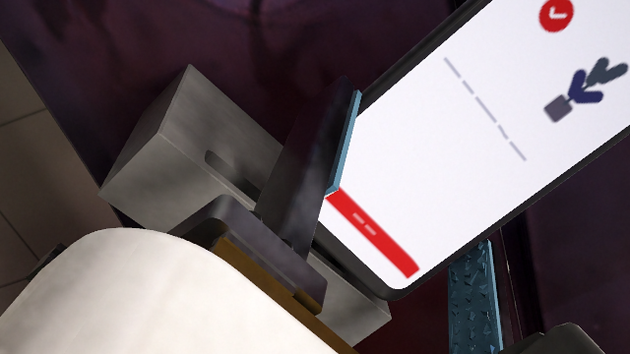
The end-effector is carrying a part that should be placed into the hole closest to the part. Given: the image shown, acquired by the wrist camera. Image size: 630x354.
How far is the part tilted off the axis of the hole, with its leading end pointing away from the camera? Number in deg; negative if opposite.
-2.0

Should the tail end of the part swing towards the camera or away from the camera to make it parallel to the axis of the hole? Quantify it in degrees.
towards, 2.0 deg

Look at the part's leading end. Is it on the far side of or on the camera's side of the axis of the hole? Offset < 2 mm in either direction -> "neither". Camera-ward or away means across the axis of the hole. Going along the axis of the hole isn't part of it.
neither

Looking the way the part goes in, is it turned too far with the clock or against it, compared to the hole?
With it

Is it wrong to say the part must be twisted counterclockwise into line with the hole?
No
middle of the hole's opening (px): [280, 214]
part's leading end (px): [326, 248]
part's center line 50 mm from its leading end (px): [429, 166]
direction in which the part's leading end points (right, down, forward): [-0.74, 0.63, 0.26]
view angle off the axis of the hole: 67.6 deg
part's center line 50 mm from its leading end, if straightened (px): [428, 166]
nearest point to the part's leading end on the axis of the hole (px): [290, 205]
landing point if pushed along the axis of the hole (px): [315, 256]
